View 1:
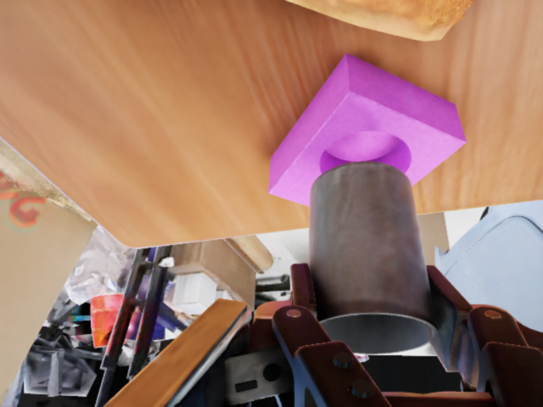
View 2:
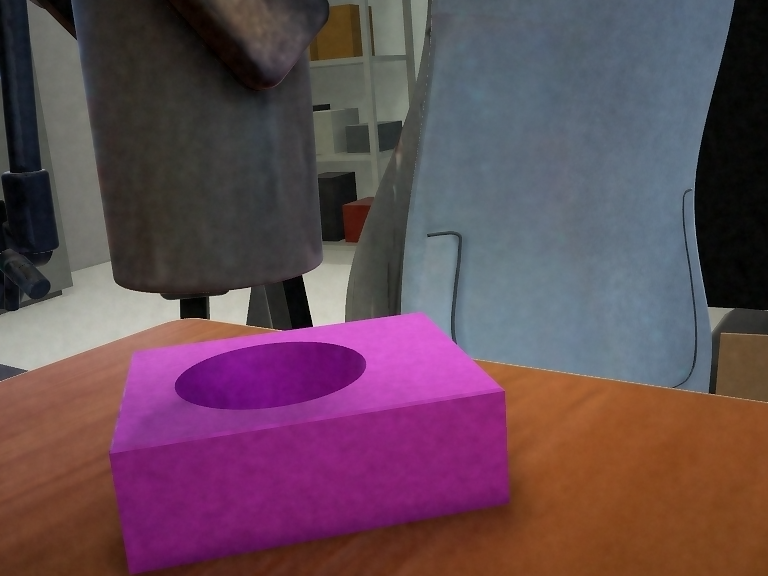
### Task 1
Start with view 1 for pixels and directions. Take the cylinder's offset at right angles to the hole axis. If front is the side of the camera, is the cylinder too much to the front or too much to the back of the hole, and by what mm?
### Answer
Too much to the front, 14 mm.
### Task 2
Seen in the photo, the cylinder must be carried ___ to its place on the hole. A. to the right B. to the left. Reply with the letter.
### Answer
A
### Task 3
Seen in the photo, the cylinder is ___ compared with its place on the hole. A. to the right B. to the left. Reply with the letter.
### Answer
B
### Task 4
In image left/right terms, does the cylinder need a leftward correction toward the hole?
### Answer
No
